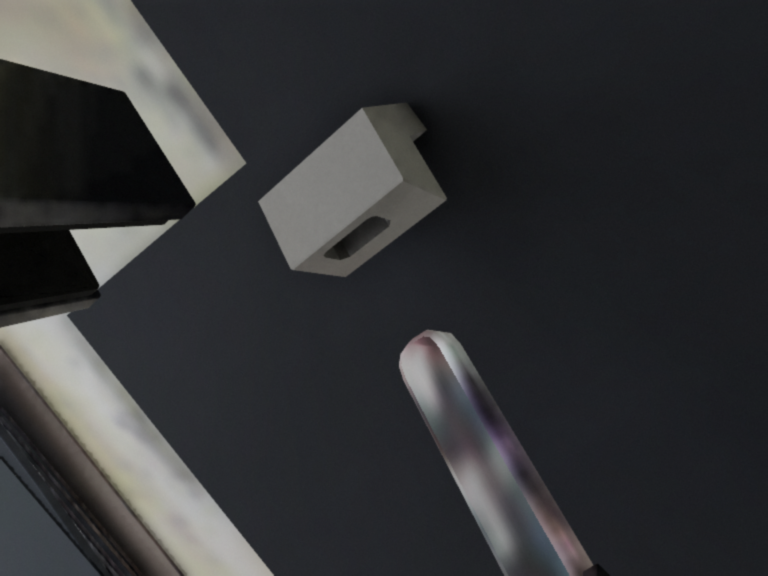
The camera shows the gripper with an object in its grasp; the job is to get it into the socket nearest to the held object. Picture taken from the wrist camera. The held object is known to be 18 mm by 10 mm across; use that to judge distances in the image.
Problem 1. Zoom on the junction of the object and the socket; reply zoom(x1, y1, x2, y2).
zoom(230, 100, 640, 510)
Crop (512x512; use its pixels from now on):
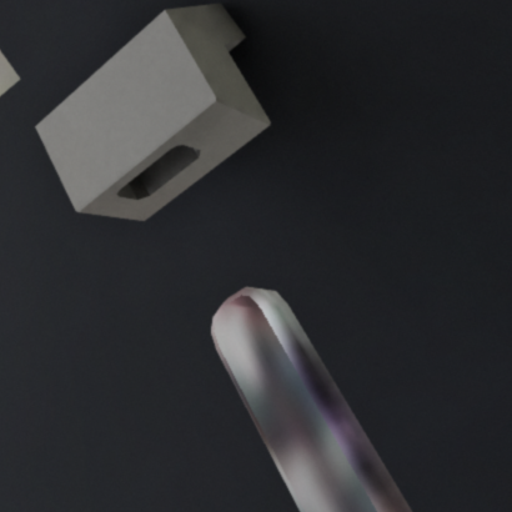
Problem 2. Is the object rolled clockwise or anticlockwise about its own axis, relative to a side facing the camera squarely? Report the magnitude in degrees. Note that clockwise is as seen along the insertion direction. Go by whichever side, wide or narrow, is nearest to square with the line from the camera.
31 degrees anticlockwise
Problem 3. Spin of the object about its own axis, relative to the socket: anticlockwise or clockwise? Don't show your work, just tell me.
Anticlockwise
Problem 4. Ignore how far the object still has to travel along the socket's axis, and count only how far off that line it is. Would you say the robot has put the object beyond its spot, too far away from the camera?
Yes
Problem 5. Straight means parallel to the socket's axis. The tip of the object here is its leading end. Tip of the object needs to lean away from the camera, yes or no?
No
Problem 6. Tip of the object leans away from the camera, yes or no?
Yes
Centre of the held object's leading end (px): (236, 299)
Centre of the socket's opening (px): (159, 173)
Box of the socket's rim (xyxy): [117, 145, 200, 199]
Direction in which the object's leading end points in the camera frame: [-0.41, -0.75, 0.52]
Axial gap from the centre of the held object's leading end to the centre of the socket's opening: 35.8 mm
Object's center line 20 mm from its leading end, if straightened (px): (279, 378)
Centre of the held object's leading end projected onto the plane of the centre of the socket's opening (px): (168, 171)
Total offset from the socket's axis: 2.5 mm
